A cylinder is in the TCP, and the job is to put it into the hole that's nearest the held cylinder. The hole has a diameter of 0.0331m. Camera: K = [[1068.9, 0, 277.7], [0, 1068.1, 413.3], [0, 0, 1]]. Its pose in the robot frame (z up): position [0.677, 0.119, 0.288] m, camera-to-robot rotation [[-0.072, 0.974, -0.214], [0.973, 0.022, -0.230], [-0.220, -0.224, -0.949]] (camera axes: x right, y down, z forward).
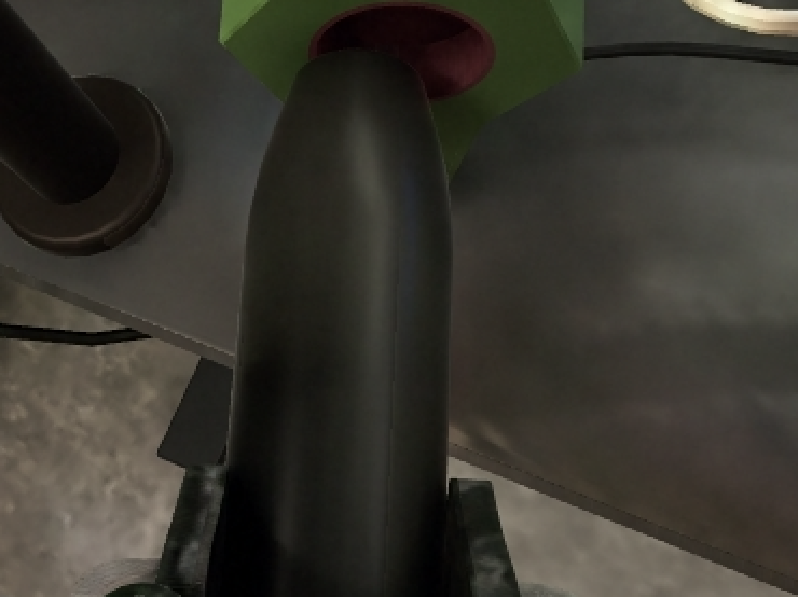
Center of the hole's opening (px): [400, 57]
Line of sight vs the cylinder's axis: 59°
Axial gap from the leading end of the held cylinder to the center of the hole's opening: 2 mm
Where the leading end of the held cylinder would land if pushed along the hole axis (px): [359, 71]
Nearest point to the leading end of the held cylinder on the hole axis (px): [400, 67]
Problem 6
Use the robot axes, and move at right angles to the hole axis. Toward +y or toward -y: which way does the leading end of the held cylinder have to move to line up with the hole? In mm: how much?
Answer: +y, 9 mm
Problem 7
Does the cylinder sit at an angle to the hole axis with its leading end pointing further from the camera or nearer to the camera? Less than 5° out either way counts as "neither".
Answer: neither
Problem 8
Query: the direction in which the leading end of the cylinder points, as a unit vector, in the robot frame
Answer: [-1.00, -0.01, -0.01]
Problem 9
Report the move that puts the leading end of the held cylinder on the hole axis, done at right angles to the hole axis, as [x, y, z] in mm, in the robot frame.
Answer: [0.0, 8.6, 4.0]
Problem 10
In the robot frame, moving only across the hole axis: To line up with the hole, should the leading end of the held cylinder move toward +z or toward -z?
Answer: +z
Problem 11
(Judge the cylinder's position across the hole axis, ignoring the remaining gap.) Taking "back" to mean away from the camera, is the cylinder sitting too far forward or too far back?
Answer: too far back
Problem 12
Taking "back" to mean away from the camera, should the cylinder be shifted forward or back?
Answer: forward
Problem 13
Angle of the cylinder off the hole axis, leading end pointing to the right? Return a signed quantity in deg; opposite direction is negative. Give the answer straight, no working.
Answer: 0
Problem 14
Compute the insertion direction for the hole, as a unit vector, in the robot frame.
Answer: [-1.00, 0.00, 0.00]
